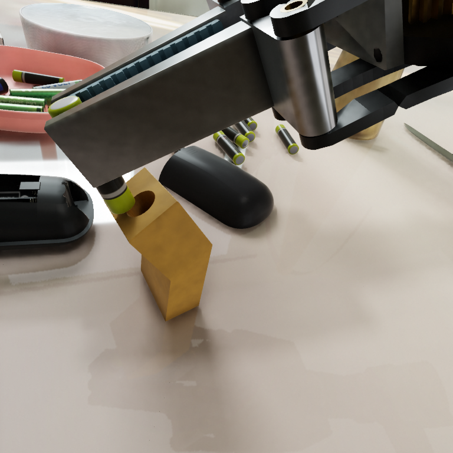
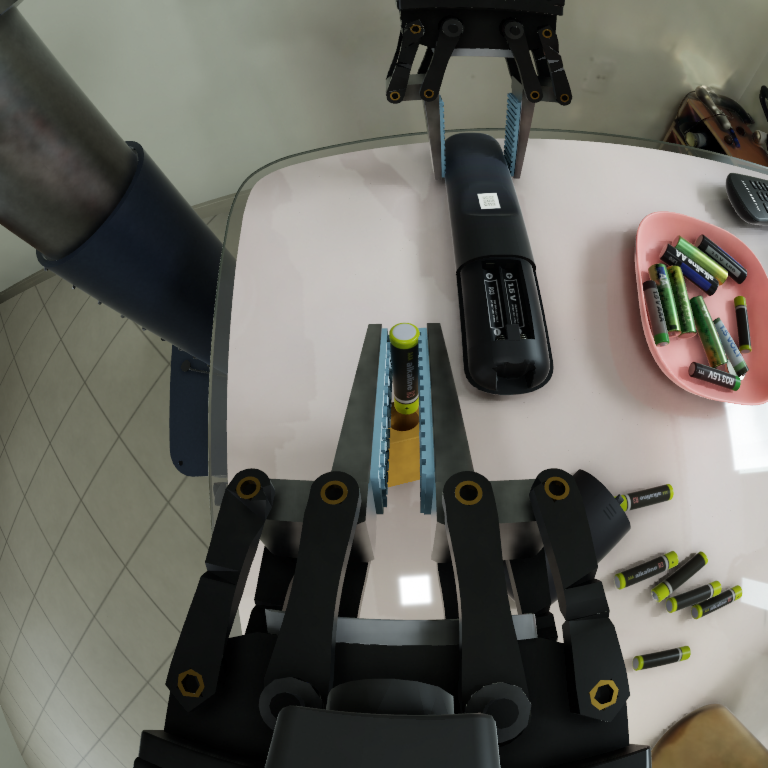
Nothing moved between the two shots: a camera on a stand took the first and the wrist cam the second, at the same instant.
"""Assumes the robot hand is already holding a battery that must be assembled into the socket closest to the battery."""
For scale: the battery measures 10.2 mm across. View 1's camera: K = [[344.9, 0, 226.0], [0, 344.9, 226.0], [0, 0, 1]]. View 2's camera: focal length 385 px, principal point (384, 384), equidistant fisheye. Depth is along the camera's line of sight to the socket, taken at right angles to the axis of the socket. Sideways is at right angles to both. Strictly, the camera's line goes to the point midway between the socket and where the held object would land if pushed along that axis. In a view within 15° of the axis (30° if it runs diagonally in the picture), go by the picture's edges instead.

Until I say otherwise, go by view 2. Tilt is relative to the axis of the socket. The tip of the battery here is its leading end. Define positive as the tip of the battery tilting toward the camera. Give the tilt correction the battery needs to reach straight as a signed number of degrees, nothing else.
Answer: 12
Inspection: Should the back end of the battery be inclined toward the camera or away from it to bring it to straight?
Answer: The back end should be inclined 12° away from the camera.
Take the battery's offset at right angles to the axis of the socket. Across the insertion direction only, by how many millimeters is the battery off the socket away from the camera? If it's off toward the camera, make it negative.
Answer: +7 mm
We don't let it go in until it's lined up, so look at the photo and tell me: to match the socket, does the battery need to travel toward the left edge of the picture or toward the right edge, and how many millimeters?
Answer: Toward the left edge, 2 mm
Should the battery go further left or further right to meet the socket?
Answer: left
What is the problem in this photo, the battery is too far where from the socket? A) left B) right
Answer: B
